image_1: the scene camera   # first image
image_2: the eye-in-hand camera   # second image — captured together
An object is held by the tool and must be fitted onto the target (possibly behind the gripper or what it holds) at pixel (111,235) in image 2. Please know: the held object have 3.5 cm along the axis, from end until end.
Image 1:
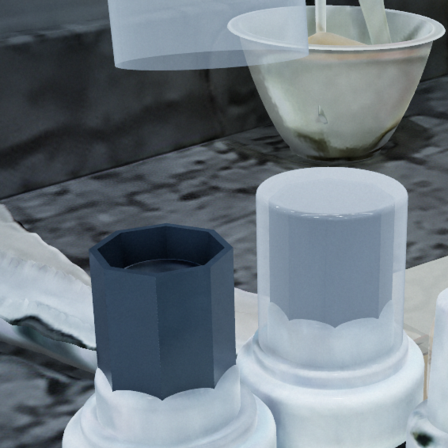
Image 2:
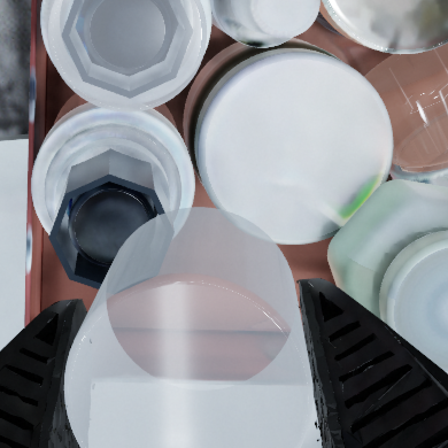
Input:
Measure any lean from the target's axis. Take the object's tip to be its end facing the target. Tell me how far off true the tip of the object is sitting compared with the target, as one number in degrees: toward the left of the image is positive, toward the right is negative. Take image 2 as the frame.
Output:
-7.7°

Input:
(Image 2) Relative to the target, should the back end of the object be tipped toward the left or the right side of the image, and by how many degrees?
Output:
Toward the right side, 7.7 degrees

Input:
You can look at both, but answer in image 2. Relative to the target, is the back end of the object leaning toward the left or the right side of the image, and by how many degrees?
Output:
Toward the left side, 7.7 degrees

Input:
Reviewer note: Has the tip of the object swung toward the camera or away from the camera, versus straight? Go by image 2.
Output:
The tip has swung 3.3° away from the camera.

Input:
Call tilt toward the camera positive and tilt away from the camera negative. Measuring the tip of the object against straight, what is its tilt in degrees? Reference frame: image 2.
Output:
-3.3°

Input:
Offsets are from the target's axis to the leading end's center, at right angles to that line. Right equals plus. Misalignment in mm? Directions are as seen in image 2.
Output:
14.9 mm

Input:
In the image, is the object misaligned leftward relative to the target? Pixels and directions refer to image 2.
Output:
No
